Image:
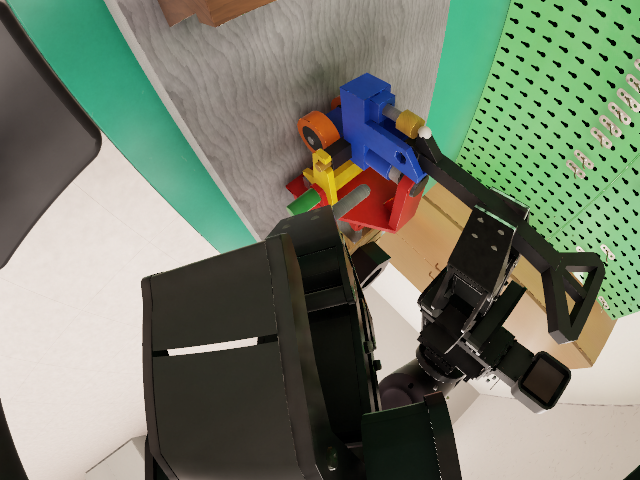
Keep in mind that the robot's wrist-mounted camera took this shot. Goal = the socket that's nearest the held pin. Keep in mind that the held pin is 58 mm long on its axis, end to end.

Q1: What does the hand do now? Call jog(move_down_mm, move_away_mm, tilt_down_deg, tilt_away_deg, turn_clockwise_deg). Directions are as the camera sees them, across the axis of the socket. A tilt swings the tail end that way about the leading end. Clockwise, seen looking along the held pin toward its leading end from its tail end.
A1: jog(-2.1, 0.5, 0, 5, 0)
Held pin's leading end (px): (366, 188)
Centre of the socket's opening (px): (400, 158)
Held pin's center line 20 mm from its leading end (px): (342, 207)
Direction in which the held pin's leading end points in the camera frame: [0.75, -0.60, 0.28]
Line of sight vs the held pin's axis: 60.1 deg
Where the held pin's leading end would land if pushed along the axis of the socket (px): (402, 160)
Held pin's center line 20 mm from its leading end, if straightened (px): (341, 208)
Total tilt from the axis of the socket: 4.7 deg
